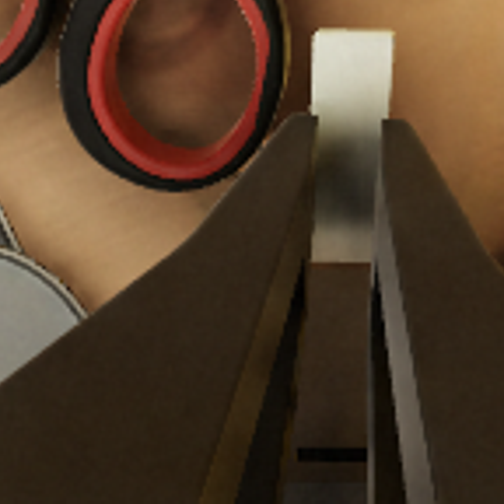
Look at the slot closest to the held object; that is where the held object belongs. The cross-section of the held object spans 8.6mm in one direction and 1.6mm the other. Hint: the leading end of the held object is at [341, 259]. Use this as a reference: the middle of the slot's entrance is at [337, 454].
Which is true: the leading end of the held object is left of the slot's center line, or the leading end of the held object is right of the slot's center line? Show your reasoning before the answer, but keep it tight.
Leading end at [341, 259], slot at [337, 454]
Gap along the axis ≈ 19.5 mm
Pushed straight in, it lands at [344, 408]
Its miss has a component of 7.5 px right
Scale that way ≈ 8.59 px/mm
Offset = 7.5 / 8.59 = 0.9 mm
Answer: Right
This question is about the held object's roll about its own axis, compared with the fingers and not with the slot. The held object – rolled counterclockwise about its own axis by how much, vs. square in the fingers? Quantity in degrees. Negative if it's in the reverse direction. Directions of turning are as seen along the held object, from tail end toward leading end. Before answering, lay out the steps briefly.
Across its leading end, its midline runs from [304, 257] to [378, 260]
Square in the fingers, that would run from [305, 257] to [378, 261]
So it's rolled about 1° counterclockwise
Answer: 1
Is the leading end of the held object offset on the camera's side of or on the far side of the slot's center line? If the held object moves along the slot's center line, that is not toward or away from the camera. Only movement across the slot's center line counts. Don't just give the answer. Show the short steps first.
Leading end at [341, 259], slot at [337, 454]
Gap along the axis ≈ 19.5 mm
Pushed straight in, it lands at [344, 408]
Its miss has a component of 45.8 px away from the camera
Scale that way ≈ 5.44 px/mm
Offset = 45.8 / 5.44 = 8.4 mm
Answer: Far side
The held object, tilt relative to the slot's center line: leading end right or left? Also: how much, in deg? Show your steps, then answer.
Leading end at [341, 259]
20 mm back along its center line: [348, 112]
If it were straight, that would be at [338, 95]
The difference has a component of 8.9 px right
At about 9.11 px/mm, that's 8.9 / 9.11 = 1.0 mm
Its tail end leans asin(1.0 / 20) = 3° that way, so its leading end points left
Answer: 3° left
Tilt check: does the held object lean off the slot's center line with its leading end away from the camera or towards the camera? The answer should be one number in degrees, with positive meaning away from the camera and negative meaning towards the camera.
13
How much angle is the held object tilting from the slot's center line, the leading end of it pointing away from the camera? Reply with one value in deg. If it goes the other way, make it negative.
13
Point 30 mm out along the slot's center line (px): [332, 205]
